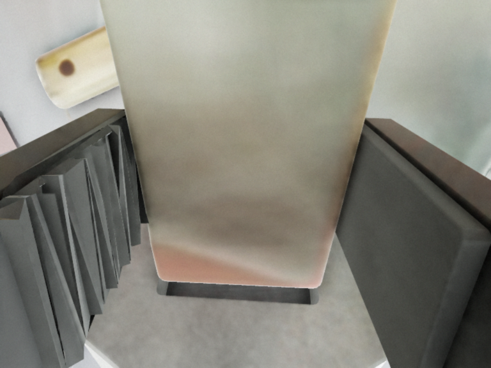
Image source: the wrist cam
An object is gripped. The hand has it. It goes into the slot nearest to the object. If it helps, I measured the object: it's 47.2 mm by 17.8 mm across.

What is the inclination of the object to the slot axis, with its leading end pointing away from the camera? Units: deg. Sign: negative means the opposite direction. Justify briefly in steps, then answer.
If it were straight, the object would be seen about 34° from end-on
It's seen about 38° from end-on
Its rear end leans 38 - 34 = 4° farther from the camera, so its leading end points closer to the camera
Answer: -4
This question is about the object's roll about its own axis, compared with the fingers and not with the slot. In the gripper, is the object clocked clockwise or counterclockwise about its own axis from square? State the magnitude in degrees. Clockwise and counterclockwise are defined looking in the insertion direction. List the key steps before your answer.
Across its leading end, its midline runs from (164, 258) to (315, 266)
Square in the fingers, that would run from (164, 260) to (314, 265)
So it's rolled about 2° clockwise
Answer: Clockwise, 2°
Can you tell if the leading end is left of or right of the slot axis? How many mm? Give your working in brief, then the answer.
Leading end at (239, 262), slot at (238, 271)
Gap along the axis ≈ 2.6 mm
Pushed straight in, it lands at (239, 267)
Its miss has a component of 0.9 px right
Scale that way ≈ 3.23 px/mm
Offset = 0.9 / 3.23 = 0.3 mm
Answer: Right, 0.3 mm
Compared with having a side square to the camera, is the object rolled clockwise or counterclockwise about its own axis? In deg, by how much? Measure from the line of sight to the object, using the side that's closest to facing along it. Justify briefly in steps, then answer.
Across its leading end, its midline runs from (164, 258) to (315, 266)
Square to the camera, that would run from (163, 261) to (314, 263)
So it's rolled about 3° clockwise
Answer: Clockwise, 3°
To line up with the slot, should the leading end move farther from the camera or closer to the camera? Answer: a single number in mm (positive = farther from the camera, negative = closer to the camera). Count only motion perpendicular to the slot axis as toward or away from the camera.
-1.6
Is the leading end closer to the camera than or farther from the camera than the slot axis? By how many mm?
Farther, 1.6 mm
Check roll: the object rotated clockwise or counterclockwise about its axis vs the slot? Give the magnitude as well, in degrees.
0°
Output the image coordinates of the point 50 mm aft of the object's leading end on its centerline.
(242, 115)
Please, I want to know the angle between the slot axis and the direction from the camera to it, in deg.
32°
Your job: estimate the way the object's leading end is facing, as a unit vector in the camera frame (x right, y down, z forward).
[-0.02, 0.78, 0.63]
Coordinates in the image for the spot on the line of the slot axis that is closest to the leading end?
(238, 267)
